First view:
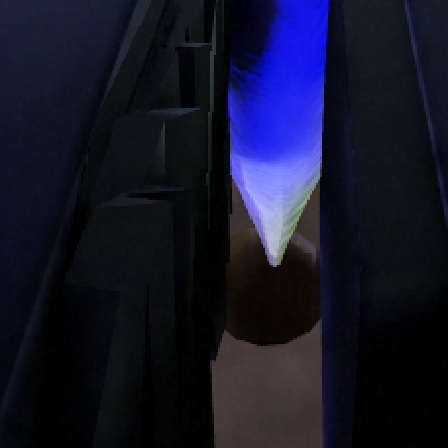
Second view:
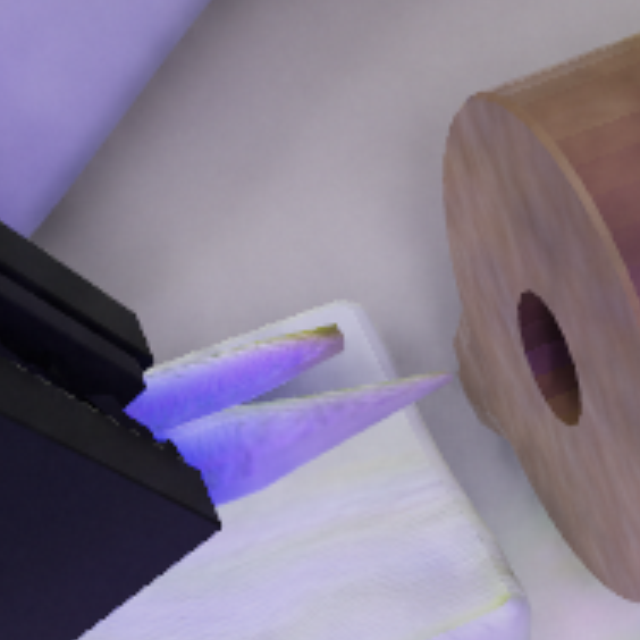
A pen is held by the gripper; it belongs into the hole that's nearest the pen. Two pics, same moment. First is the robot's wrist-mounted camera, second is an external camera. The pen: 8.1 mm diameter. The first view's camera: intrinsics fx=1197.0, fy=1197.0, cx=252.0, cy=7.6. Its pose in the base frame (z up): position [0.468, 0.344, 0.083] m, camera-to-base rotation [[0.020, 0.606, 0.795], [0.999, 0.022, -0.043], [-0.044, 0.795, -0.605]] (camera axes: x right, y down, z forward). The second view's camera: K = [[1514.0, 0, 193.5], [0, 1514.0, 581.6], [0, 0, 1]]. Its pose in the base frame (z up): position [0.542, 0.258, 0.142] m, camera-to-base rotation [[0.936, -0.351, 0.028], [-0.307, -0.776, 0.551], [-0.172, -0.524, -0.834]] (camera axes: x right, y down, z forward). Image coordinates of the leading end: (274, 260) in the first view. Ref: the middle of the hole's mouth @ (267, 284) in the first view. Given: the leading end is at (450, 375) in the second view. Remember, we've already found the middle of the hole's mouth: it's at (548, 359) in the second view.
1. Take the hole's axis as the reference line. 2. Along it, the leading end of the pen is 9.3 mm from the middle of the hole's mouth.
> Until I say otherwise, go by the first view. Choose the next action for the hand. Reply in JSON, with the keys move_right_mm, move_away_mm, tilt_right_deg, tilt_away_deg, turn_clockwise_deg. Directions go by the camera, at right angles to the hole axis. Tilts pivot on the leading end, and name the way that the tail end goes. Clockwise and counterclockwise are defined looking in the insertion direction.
{"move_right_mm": -0.8, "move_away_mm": 1.8, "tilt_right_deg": -1, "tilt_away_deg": 0, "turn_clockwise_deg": 0}
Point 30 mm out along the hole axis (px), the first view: (261, 132)
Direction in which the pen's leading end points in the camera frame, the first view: [0.01, 0.60, 0.80]
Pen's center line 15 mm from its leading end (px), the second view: (297, 430)
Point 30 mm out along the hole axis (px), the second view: (246, 473)
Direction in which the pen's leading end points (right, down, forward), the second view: [0.94, -0.34, 0.02]
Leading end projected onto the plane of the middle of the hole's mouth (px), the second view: (544, 340)
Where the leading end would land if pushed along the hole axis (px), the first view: (275, 299)
